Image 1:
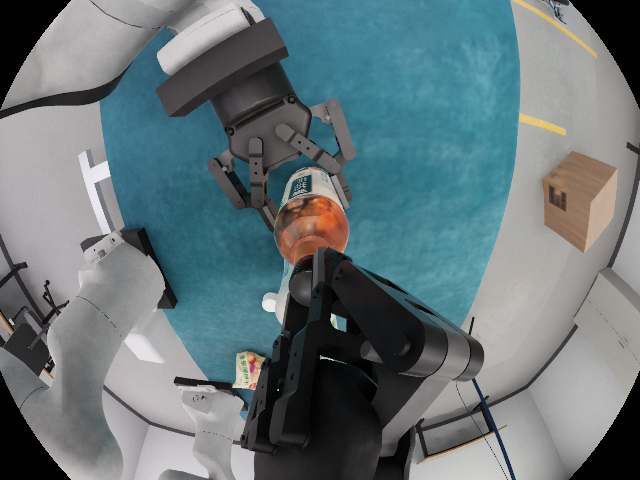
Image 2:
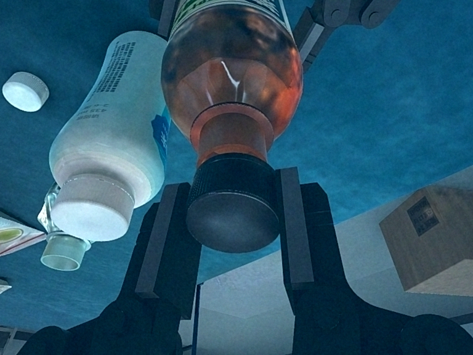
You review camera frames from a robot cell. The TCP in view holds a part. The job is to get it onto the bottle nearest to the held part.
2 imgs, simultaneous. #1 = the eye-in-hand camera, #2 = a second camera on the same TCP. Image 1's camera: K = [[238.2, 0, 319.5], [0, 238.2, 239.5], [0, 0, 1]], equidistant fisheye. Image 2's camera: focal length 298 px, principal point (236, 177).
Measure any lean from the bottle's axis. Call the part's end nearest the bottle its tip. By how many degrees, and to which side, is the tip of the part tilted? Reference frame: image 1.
9° to the right

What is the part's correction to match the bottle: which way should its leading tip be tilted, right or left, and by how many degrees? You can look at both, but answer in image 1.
Left, 9 degrees

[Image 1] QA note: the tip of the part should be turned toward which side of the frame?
Left

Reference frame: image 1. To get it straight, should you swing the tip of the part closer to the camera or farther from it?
closer

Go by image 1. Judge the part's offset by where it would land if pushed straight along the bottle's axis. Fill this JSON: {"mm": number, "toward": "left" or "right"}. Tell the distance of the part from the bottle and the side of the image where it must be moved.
{"mm": 2.5, "toward": "left"}

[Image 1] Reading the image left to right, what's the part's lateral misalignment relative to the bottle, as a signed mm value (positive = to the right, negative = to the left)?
+2.5 mm

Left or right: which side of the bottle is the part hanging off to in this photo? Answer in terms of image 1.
right
